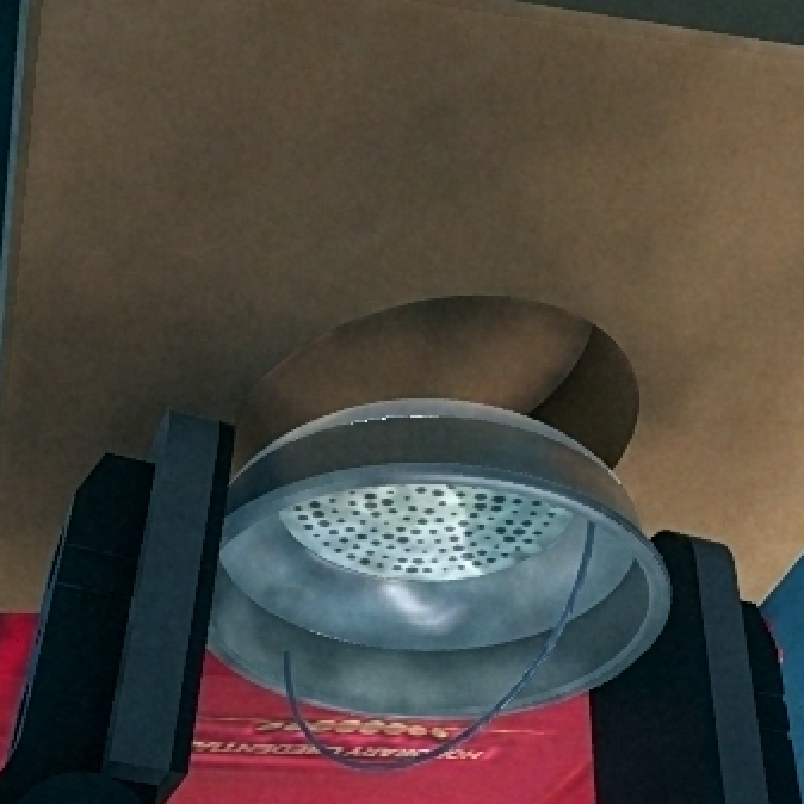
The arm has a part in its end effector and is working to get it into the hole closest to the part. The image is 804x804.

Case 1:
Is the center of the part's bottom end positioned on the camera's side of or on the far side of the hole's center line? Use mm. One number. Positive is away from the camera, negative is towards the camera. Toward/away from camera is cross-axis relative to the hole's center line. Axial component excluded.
-6
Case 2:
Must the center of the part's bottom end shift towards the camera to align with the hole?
no
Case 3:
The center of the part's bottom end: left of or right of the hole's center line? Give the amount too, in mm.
left, 2 mm
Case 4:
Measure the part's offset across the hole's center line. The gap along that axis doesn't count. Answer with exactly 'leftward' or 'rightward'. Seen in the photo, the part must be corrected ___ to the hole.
rightward
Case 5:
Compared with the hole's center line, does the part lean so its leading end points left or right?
right
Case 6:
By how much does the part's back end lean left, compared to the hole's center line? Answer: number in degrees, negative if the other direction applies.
11
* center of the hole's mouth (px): [432, 449]
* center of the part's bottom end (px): [424, 498]
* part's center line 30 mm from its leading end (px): [425, 748]
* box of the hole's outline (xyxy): [220, 295, 637, 571]
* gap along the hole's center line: 11 mm
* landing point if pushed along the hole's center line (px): [406, 426]
